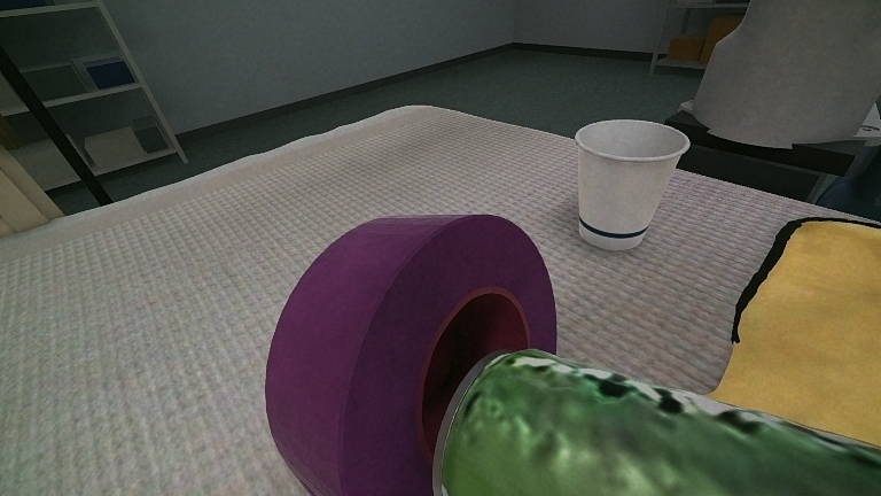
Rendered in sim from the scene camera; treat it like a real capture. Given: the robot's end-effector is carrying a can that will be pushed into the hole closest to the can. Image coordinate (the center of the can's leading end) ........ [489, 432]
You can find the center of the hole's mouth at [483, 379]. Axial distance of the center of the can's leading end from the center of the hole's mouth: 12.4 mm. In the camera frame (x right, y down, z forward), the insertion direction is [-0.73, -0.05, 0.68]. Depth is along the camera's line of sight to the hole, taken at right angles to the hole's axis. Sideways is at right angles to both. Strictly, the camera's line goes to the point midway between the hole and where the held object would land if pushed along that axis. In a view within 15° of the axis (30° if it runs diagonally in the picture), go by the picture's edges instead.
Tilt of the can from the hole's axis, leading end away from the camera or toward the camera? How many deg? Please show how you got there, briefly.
Leading end at [489, 432]
30 mm back along its center line: [585, 479]
If it were straight, that would be at [584, 478]
The difference has a component of 0.9 px away from the camera
At about 1.28 px/mm, that's 0.9 / 1.28 = 0.7 mm
Its back end leans asin(0.7 / 30) = 1° that way, so its leading end points toward the camera
=> 1° toward
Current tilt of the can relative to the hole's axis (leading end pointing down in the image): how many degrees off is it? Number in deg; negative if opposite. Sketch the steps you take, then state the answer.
Leading end at [489, 432]
30 mm back along its center line: [585, 479]
If it were straight, that would be at [584, 478]
The difference has a component of 1.1 px down in the image
At about 4.28 px/mm, that's 1.1 / 4.28 = 0.3 mm
Its back end leans asin(0.3 / 30) = 1° that way, so its leading end points up in the image
=> -1
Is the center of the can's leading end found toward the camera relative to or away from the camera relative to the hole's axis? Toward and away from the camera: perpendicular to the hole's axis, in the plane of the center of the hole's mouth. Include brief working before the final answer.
Leading end at [489, 432], hole at [483, 379]
Gap along the axis ≈ 12.4 mm
Pushed straight in, it lands at [458, 418]
Its miss has a component of 11.5 px toward the camera
Scale that way ≈ 1.63 px/mm
Offset = 11.5 / 1.63 = 7.1 mm
=> Toward
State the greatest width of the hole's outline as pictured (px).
183
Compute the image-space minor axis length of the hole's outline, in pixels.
97
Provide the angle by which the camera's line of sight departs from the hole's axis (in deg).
57
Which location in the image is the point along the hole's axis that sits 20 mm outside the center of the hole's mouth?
[533, 397]
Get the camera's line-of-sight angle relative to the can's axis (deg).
62
